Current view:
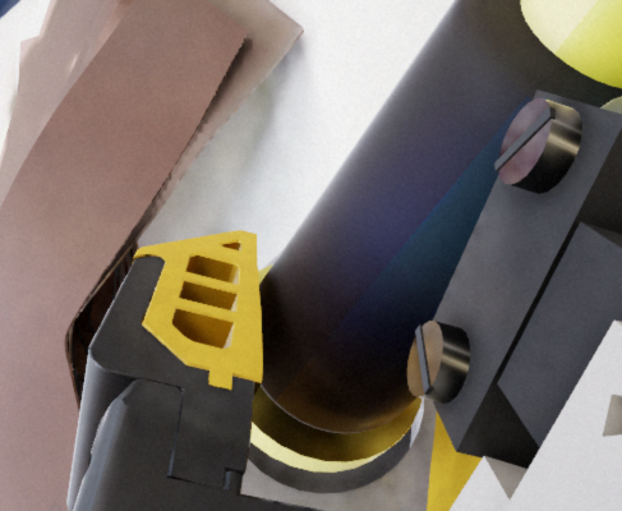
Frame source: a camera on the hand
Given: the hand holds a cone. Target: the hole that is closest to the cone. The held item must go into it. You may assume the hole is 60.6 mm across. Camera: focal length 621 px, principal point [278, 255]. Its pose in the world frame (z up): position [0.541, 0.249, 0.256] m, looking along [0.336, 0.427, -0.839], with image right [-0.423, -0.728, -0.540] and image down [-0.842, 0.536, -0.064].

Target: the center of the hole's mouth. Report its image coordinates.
[322, 389]
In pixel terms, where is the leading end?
[314, 364]
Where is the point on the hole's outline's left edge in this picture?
[223, 387]
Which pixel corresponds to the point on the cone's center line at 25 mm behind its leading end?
[347, 324]
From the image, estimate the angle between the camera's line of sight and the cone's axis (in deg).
31
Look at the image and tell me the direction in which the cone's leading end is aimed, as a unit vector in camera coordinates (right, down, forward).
[-0.29, 0.54, 0.79]
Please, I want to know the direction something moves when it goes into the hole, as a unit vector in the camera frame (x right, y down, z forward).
[0.05, 0.54, 0.84]
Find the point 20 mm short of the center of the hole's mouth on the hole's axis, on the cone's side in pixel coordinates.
[323, 363]
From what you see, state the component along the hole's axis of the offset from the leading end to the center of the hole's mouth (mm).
16
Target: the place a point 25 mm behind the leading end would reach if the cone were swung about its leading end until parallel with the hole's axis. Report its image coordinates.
[314, 325]
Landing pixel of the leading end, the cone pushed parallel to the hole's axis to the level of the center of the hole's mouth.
[315, 384]
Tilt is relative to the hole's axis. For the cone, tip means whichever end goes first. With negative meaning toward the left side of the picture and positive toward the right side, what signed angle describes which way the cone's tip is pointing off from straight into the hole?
-20°
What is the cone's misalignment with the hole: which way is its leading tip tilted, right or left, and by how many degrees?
Left, 20 degrees
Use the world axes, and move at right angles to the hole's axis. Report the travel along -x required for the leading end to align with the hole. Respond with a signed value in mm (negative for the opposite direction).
2
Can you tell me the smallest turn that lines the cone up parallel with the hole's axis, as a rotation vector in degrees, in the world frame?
[-18, 3, 7]
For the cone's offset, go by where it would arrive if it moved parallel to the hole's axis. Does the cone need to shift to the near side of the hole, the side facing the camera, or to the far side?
near
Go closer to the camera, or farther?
Closer.
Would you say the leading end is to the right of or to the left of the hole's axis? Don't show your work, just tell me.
left
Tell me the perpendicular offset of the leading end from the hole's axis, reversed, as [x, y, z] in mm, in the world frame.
[-2.2, -1.5, -0.6]
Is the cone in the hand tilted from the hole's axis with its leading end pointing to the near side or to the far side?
near side
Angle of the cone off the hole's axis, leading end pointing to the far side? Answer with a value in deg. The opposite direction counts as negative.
-2
